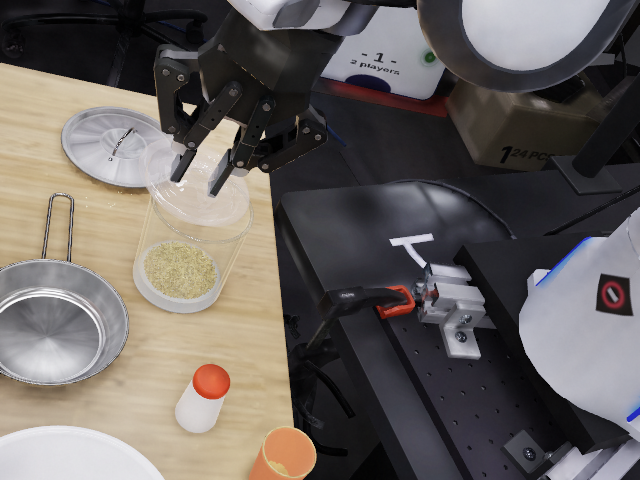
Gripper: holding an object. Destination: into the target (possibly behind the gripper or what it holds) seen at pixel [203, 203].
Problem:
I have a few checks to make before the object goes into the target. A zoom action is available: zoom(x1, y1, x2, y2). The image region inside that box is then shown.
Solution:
zoom(80, 60, 340, 320)
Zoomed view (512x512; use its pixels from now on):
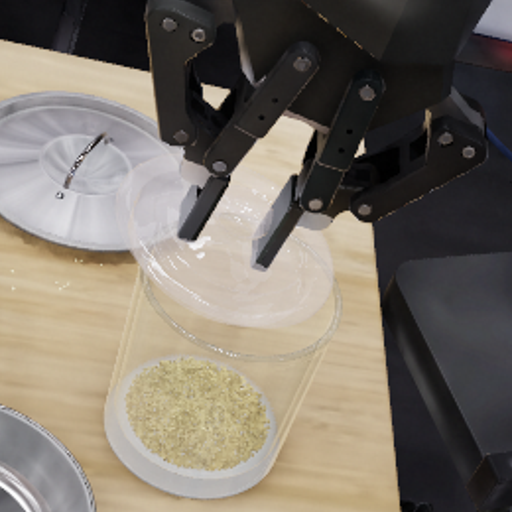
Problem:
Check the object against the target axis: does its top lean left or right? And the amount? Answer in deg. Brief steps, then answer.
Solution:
Leading end at (216, 257)
30 mm back along its center line: (246, 205)
If it were straight, that would be at (234, 202)
The difference has a component of 12.3 px right
At about 2.59 px/mm, that's 12.3 / 2.59 = 4.7 mm
Its top leans asin(4.7 / 30) = 9° that way, so its leading end points left
So: 9 deg right
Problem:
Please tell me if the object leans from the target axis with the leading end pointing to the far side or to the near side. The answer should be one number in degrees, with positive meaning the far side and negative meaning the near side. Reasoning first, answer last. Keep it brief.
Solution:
If it were straight, the object would be seen about 48° from end-on
It's seen about 51° from end-on
Its top leans 51 - 48 = 3° to the far side, so its leading end points to the near side
So: -3
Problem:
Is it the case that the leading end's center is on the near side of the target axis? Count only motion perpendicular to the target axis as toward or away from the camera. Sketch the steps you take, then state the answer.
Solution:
Leading end at (216, 257), target at (243, 283)
Gap along the axis ≈ 17.8 mm
Pushed straight in, it lands at (206, 287)
Its miss has a component of 16.4 px to the near side
Scale that way ≈ 1.64 px/mm
Offset = 16.4 / 1.64 = 10.0 mm
So: Yes
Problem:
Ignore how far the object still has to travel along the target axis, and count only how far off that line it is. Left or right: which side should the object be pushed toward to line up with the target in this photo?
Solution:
right
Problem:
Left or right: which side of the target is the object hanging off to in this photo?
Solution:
left
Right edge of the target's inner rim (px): (335, 314)
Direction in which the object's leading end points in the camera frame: [-0.49, 0.63, 0.60]
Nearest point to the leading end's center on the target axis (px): (254, 253)
